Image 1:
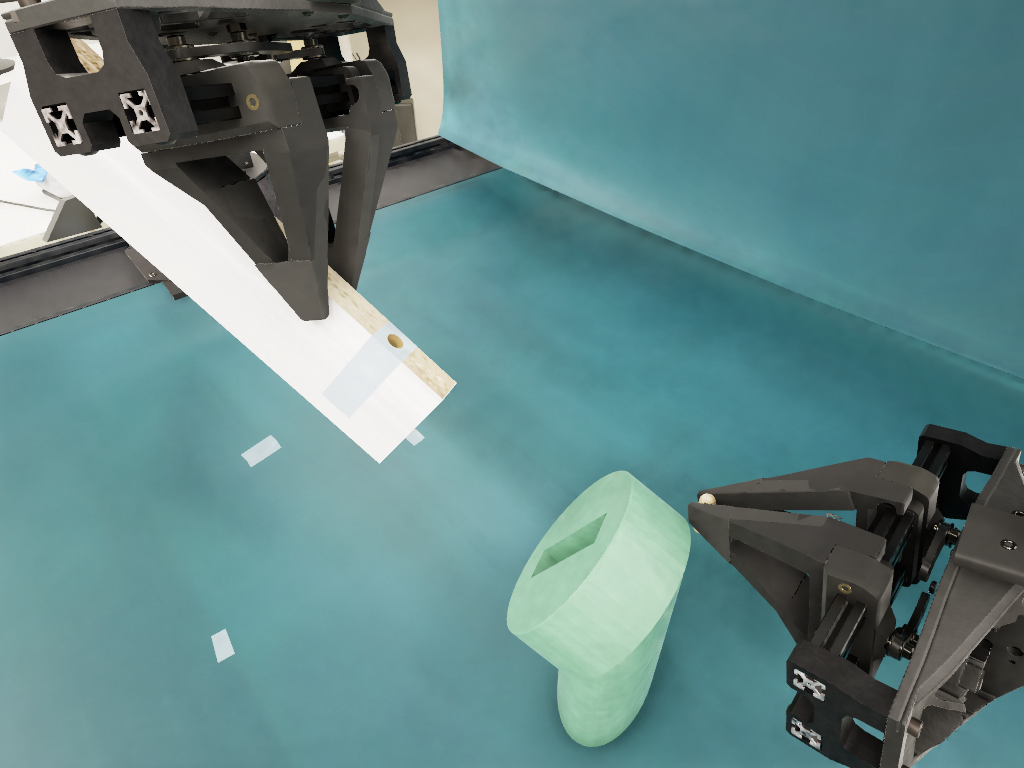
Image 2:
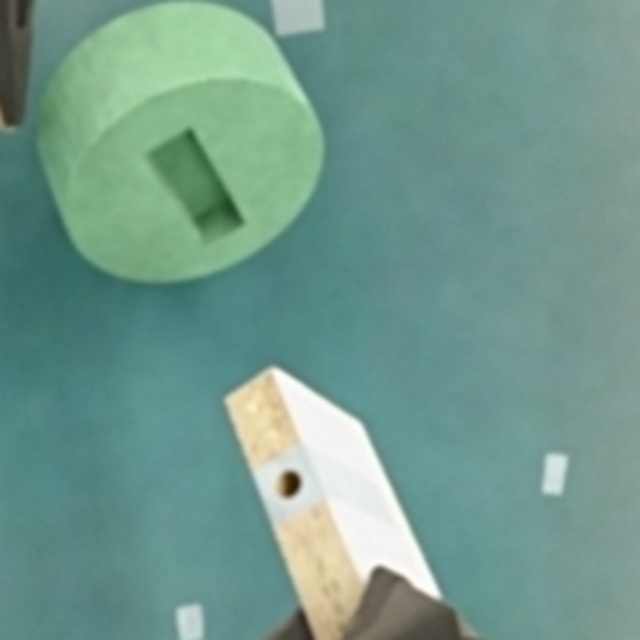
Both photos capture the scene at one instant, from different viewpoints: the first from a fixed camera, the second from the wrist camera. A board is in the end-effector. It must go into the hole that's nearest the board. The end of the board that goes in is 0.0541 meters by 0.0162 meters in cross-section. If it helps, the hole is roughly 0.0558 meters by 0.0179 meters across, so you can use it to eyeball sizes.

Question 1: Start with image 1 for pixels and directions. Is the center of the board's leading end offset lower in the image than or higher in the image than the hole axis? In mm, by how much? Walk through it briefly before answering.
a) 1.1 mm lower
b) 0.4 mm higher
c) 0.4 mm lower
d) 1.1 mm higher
Leading end at (417, 424), hole at (567, 546)
Gap along the axis ≈ 92.5 mm
Pushed straight in, it lands at (569, 545)
Its miss has a component of 2.4 px toward the top of the picture
Scale that way ≈ 2.11 px/mm
Offset = 2.4 / 2.11 = 1.1 mm
Answer: d

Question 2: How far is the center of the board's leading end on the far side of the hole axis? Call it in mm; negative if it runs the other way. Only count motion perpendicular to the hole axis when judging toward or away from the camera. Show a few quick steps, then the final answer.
Image 1: leading end at (417, 424), hole at (567, 546)
Image 2: leading end at (298, 412), hole at (198, 192)
Let g be the gap along the axis, d the offset away from image 1's camera, and s the offset downward in image 1
s ≈ -1.1 mm
In image 1 it looks 88.0 mm out along the axis: 0.96 g + 0.3 d = 88.0
In image 2 it looks -0.4 mm across the axis (right is positive): -0.5 d + 0.87 s = -0.4
Solving: g = 92.0 mm, d = -1.1 mm
Answer: -1.1

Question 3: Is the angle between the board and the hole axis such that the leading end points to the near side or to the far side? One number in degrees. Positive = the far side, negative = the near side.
3

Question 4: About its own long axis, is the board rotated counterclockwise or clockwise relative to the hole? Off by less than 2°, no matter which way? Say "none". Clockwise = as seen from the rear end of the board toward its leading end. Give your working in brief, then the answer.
Across its leading end, its midline runs from (387, 454) to (450, 391)
Matched to the hole, that would run from (394, 446) to (443, 399)
So it's rolled about 14° counterclockwise
Answer: Counterclockwise

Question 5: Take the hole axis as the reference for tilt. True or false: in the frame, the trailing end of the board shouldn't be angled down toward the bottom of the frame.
False

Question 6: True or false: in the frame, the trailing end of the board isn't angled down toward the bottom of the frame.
True

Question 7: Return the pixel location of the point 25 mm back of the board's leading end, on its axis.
(376, 388)

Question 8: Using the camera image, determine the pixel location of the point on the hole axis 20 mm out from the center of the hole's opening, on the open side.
(534, 521)

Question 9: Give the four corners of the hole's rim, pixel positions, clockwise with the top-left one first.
(544, 550), (607, 512), (594, 542), (530, 578)

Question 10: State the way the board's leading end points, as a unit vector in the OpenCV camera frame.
[0.73, 0.68, 0.11]

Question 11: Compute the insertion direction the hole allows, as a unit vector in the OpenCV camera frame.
[0.77, 0.63, 0.07]

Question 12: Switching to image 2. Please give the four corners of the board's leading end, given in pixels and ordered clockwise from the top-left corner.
(226, 399), (272, 367), (359, 424), (318, 449)

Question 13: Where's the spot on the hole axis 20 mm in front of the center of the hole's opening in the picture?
(218, 235)

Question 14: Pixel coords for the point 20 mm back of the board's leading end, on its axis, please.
(321, 468)

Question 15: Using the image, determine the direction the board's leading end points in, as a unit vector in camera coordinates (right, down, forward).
[-0.33, -0.82, 0.46]

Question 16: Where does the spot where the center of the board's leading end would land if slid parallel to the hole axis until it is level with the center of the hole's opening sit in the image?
(196, 189)
